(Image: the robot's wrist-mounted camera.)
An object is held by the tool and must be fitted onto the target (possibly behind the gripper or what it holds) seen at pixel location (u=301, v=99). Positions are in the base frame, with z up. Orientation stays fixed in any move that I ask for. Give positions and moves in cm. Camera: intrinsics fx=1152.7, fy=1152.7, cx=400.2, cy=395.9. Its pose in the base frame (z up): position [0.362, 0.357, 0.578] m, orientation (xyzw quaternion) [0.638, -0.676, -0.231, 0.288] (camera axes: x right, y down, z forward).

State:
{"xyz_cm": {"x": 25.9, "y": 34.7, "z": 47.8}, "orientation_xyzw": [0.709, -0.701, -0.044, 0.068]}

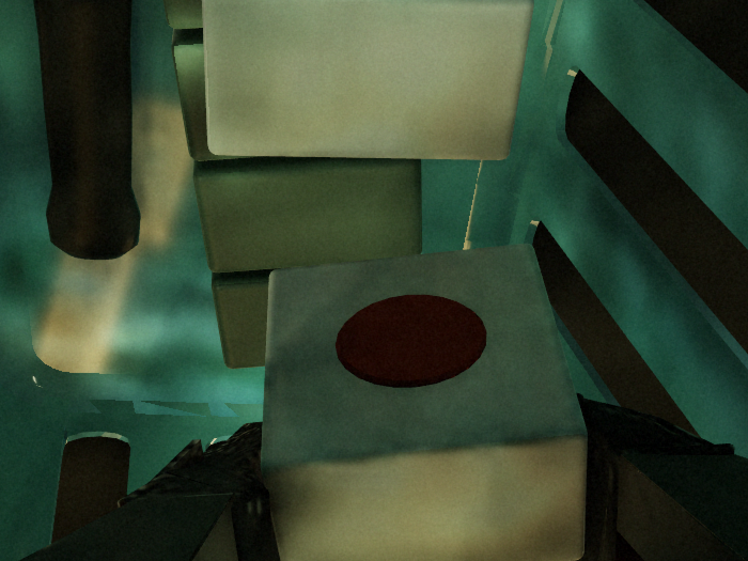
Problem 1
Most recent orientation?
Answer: [0.709, -0.701, -0.044, 0.068]

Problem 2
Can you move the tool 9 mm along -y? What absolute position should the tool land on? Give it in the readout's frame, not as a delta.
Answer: {"x": 25.9, "y": 33.8, "z": 47.8}
